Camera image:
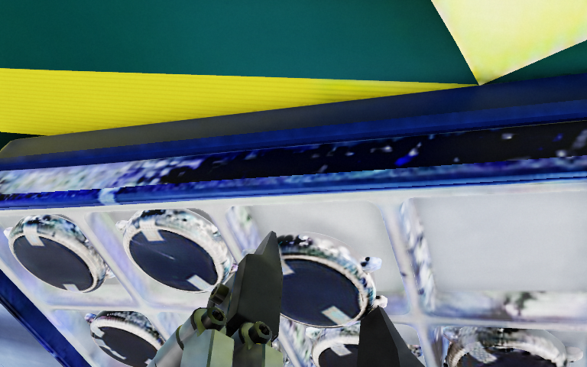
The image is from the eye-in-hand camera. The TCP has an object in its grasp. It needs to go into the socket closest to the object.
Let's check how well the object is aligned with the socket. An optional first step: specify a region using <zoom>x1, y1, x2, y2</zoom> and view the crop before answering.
<zoom>170, 77, 460, 367</zoom>
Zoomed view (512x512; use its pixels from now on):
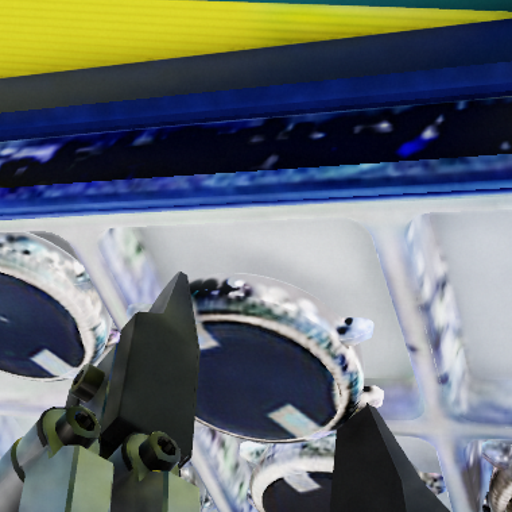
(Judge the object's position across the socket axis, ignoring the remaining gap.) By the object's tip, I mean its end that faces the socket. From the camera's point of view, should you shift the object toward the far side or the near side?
The near side
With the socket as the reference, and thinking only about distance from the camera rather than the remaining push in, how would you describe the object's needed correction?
Closer to the camera
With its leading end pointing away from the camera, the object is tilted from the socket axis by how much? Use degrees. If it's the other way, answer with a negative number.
1
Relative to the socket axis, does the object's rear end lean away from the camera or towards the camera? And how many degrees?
towards, 1°
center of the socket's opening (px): (264, 328)
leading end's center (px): (259, 337)
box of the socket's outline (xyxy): [88, 217, 429, 422]
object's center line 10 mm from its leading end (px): (248, 376)
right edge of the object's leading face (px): (357, 366)
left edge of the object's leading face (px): (163, 308)
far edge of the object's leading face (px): (243, 393)
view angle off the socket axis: 53°
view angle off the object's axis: 52°
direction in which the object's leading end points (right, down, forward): [0.25, -0.67, 0.70]
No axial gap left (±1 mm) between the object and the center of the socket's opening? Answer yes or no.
yes
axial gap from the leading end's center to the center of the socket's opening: 0.8 mm
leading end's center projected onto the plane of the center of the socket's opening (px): (260, 334)
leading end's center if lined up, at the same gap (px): (263, 331)
